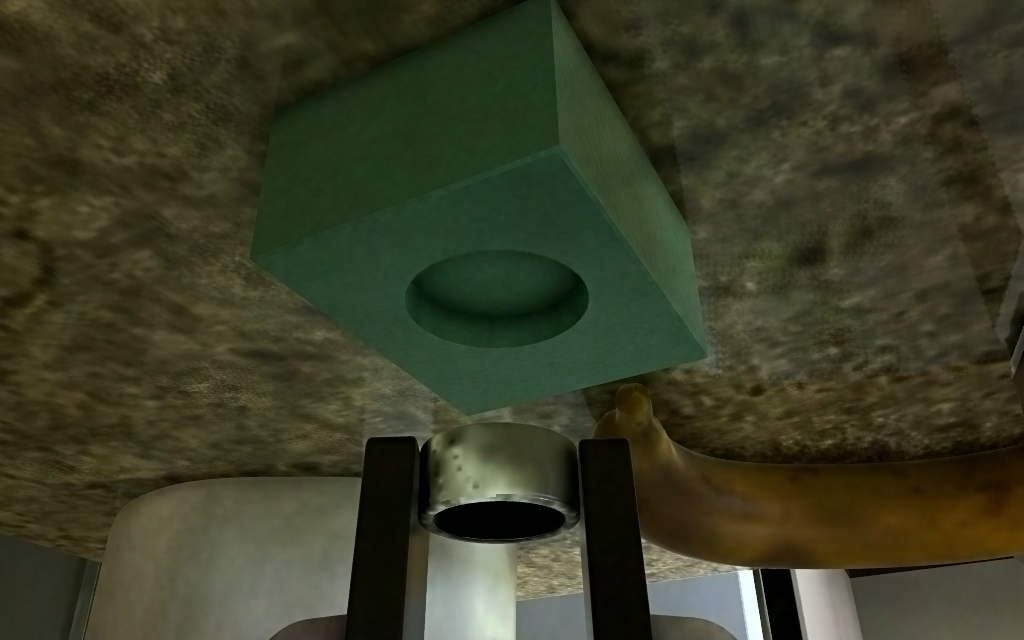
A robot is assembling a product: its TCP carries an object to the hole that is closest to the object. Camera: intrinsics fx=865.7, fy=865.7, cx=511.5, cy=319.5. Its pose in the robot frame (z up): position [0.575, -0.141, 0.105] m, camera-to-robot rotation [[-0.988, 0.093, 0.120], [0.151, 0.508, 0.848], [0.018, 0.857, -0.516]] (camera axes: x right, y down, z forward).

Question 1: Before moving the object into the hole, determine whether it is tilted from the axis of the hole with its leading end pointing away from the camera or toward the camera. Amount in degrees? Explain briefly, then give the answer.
Leading end at [498, 452]
10 mm back along its center line: [499, 516]
If it were straight, that would be at [499, 515]
The difference has a component of 0.4 px away from the camera
At about 2.19 px/mm, that's 0.4 / 2.19 = 0.2 mm
Its tail end leans asin(0.2 / 10) = 1° that way, so its leading end points toward the camera
=> Toward, 1°

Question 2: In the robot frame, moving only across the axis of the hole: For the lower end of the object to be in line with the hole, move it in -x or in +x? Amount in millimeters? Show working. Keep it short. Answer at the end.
Move right ≈ 0.0 mm, along [-0.99, 0.16, 0.00]
Move away from the camera ≈ -4.5 mm, along [0.16, 0.99, 0.00]
x: 0.0 × -0.99 + -4.5 × 0.16 = -0.7 mm
=> -x, 0.7 mm

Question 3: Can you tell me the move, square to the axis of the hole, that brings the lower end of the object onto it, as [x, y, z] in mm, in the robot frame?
[-0.7, -4.5, 0.0]

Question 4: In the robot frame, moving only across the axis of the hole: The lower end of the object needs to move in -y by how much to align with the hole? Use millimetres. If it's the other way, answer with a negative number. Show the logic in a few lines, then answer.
Move right ≈ 0.0 mm, along [-0.99, 0.16, 0.00]
Move away from the camera ≈ -4.5 mm, along [0.16, 0.99, 0.00]
y: 0.0 × 0.16 + -4.5 × 0.99 = -4.5 mm
=> 4.5

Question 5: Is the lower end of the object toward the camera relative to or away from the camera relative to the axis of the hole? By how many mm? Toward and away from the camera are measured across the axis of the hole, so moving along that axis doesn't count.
Away, 4.5 mm

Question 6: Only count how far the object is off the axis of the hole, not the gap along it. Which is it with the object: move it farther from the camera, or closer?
Move it closer to the camera, 4.5 mm.

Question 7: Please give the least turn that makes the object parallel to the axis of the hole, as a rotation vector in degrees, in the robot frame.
[1, 0, 0]
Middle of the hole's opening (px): [497, 303]
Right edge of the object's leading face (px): [576, 451]
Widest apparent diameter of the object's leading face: 157 px
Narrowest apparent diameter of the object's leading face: 57 px
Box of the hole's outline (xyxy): [405, 249, 589, 348]
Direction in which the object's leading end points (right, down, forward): [-0.01, -0.87, 0.50]
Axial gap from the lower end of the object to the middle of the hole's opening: 24.0 mm
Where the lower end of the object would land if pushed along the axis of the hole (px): [497, 317]
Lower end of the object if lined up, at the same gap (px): [498, 440]
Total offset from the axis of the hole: 4.5 mm
